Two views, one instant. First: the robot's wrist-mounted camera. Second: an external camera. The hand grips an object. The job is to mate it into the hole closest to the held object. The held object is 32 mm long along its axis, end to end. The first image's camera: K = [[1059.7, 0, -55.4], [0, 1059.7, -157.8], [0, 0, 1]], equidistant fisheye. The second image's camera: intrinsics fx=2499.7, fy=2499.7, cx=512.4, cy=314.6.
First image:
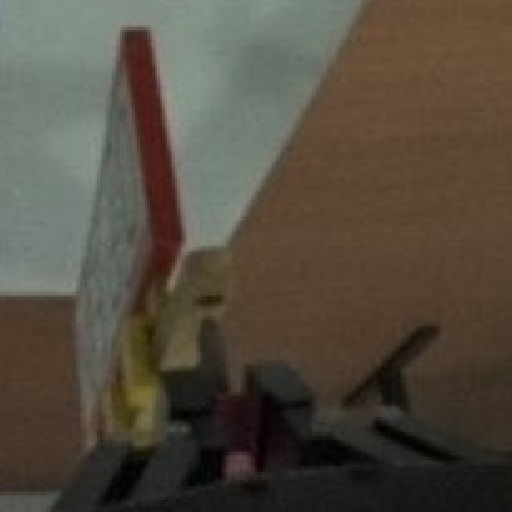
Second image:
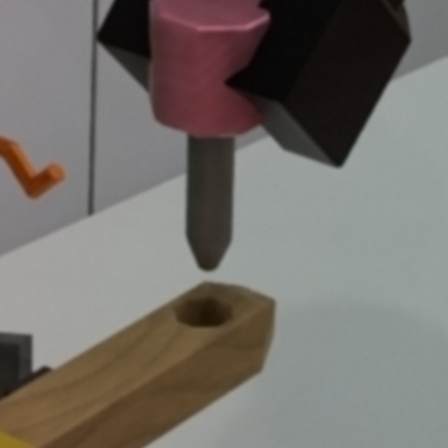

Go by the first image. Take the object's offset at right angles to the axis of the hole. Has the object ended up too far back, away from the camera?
No
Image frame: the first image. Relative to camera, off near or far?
Near
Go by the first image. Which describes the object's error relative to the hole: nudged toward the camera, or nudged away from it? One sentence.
It's nudged toward the camera.
